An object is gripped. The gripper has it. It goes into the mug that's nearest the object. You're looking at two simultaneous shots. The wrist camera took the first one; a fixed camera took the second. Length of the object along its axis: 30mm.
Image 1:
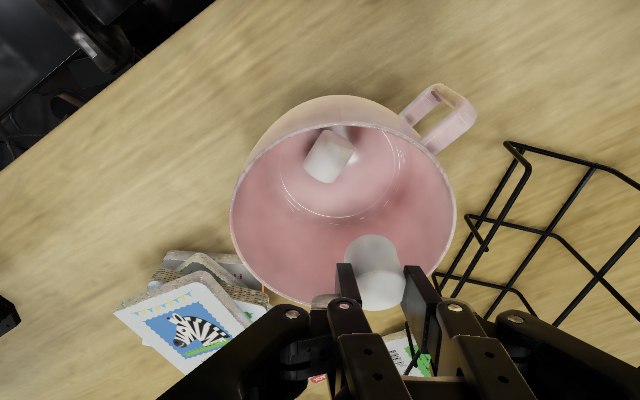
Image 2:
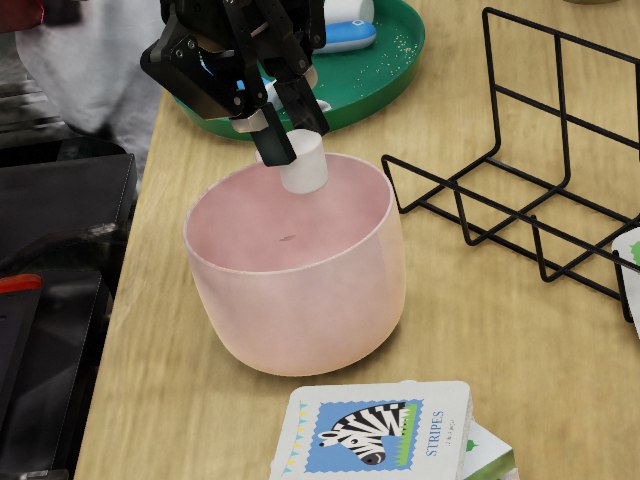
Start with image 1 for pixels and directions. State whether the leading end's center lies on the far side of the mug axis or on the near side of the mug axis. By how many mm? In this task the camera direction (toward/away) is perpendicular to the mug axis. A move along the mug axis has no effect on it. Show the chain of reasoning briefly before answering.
Image 1: leading end at (368,252), mug at (341,227)
Image 2: leading end at (305,183), mug at (289,216)
Let g be the gap along the axis, d the offset away from image 1's camera, and s the offset to the right in image 1
s ≈ 13.5 mm
In image 1 it looks 14.0 mm out along the axis: 0.58 g + 0.82 d - 0.05 s = 14.0
In image 2 it looks 16.1 mm out along the axis: 0.84 g - 0.31 d + 0.44 s = 16.1
Solving: g = 14.8 mm, d = 7.4 mm
Final answer: Far side, 7.4 mm
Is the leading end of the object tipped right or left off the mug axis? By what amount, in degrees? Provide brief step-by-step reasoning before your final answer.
Leading end at (368,252)
20 mm back along its center line: (374,278)
If it were straight, that would be at (373,278)
The difference has a component of 1.3 px right
At about 2.07 px/mm, that's 1.3 / 2.07 = 0.6 mm
Its rear end leans asin(0.6 / 20) = 2° that way, so its leading end points left
Final answer: Left, 2 degrees
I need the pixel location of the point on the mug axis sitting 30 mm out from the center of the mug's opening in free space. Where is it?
(343,262)
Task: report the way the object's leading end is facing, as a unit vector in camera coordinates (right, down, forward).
[-0.02, -0.52, 0.86]
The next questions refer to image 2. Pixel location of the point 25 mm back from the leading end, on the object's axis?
(298,147)
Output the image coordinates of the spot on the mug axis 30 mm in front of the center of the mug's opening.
(279,173)
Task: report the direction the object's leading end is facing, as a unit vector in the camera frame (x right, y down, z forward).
[0.16, 0.83, 0.53]
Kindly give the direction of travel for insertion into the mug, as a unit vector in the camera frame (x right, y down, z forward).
[0.19, 0.82, 0.55]
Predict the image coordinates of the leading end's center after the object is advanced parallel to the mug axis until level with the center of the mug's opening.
(310,204)
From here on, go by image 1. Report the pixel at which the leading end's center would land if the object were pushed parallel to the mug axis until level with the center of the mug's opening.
(366,235)
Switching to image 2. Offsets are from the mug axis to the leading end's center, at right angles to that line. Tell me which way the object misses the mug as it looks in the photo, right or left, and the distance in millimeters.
Right, 13.9 millimeters
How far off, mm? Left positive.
-13.9 mm
